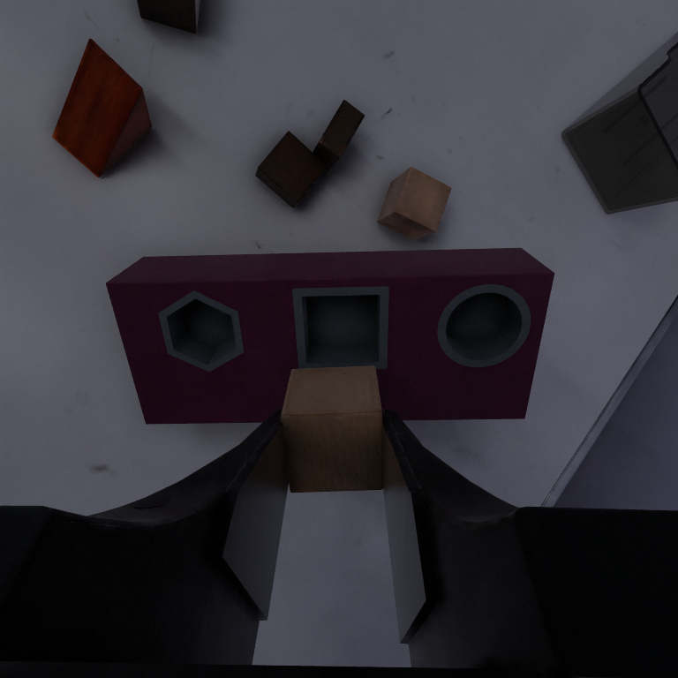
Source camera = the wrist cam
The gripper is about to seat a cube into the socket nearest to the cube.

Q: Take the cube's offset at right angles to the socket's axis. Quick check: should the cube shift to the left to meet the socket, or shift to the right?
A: It should shift to the right.

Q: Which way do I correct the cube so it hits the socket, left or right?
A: right

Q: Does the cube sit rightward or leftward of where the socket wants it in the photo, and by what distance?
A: Leftward, 1.7 mm

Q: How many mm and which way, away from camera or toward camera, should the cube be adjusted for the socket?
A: 15.3 mm toward the camera.

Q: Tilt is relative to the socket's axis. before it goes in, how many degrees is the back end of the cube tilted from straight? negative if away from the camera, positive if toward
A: +3°
